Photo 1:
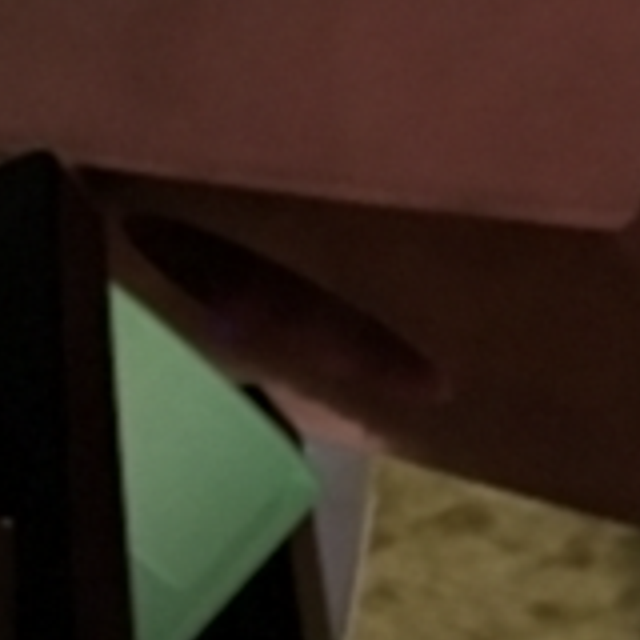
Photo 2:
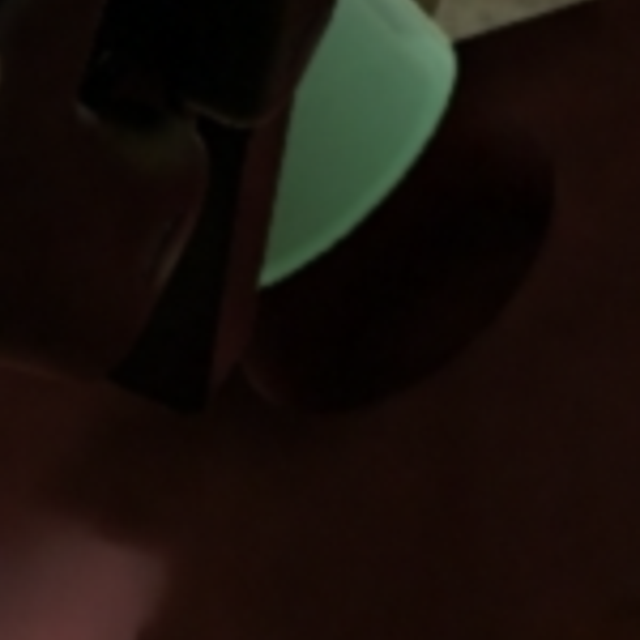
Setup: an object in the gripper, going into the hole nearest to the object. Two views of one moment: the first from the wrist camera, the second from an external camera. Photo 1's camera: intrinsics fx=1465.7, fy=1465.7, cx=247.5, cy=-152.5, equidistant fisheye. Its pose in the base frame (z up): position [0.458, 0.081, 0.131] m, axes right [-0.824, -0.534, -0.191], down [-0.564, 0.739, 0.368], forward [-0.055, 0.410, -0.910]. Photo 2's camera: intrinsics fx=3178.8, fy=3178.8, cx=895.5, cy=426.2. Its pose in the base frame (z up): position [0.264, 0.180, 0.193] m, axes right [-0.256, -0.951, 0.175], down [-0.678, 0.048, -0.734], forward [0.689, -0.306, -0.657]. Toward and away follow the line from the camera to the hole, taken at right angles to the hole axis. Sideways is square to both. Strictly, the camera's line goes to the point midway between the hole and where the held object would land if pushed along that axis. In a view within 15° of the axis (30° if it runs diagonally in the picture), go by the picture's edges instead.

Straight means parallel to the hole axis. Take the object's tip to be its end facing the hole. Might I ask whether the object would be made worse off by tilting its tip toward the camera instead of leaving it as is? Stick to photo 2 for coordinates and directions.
Yes
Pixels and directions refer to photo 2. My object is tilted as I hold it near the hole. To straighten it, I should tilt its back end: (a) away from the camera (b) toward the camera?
b
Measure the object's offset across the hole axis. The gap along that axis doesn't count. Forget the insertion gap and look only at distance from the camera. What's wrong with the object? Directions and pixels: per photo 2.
Too far from the camera.
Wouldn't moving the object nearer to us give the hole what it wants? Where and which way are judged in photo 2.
Yes
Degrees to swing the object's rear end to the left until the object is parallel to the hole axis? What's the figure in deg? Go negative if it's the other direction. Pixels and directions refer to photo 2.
0
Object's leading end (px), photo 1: (192, 374)
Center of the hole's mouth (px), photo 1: (283, 313)
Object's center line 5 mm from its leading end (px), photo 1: (143, 426)
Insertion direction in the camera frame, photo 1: [0.48, -0.75, 0.45]
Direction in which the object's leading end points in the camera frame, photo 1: [0.66, -0.65, 0.38]
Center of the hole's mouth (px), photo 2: (392, 252)
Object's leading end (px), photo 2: (320, 165)
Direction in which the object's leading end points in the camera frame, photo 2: [0.57, 0.63, 0.53]
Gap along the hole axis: 7.0 mm
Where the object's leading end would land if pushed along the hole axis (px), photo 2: (380, 225)
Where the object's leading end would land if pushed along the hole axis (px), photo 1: (242, 290)
